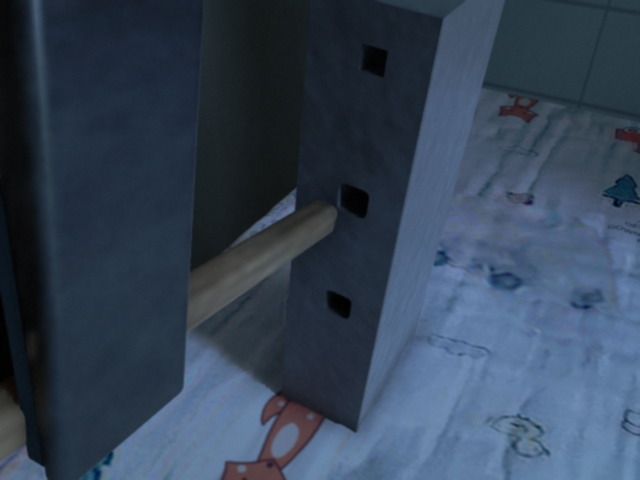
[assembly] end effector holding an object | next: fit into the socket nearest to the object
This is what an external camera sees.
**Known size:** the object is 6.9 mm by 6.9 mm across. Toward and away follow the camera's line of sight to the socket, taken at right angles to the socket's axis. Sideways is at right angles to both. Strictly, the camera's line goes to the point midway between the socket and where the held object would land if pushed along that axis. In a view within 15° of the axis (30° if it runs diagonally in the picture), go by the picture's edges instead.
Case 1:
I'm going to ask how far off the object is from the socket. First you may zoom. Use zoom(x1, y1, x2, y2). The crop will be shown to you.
zoom(270, 160, 430, 320)
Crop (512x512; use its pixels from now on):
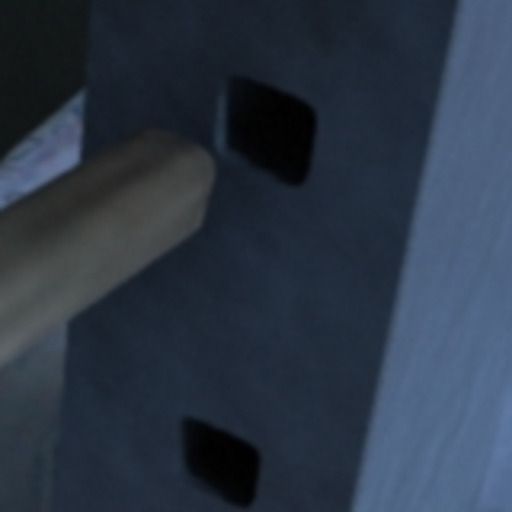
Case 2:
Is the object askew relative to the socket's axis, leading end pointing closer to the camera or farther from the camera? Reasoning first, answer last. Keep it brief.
Leading end at [181, 170]
20 mm back along its center line: [42, 260]
If it were straight, that would be at [40, 319]
The difference has a component of 38.5 px closer to the camera
At about 10.09 px/mm, that's 38.5 / 10.09 = 3.8 mm
Its rear end leans asin(3.8 / 20) = 11° that way, so its leading end points farther from the camera
So: Farther
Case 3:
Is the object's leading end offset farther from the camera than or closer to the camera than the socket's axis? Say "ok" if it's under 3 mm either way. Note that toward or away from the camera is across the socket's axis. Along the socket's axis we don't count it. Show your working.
Leading end at [181, 170], socket at [264, 131]
Gap along the axis ≈ 4.6 mm
Pushed straight in, it lands at [210, 140]
Its miss has a component of 44.2 px farther from the camera
Scale that way ≈ 10.11 px/mm
Offset = 44.2 / 10.11 = 4.4 mm
So: Farther
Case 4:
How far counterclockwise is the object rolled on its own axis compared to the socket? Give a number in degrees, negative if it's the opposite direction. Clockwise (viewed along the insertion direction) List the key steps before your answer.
Across its leading end, its midline runs from [145, 154] to [219, 187]
Matched to the socket, that would run from [144, 155] to [219, 186]
So it's rolled about 2° clockwise
So: -2
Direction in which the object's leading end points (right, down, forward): [0.47, -0.33, 0.82]
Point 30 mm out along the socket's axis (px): [54, 359]
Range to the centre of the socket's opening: 14.7 cm
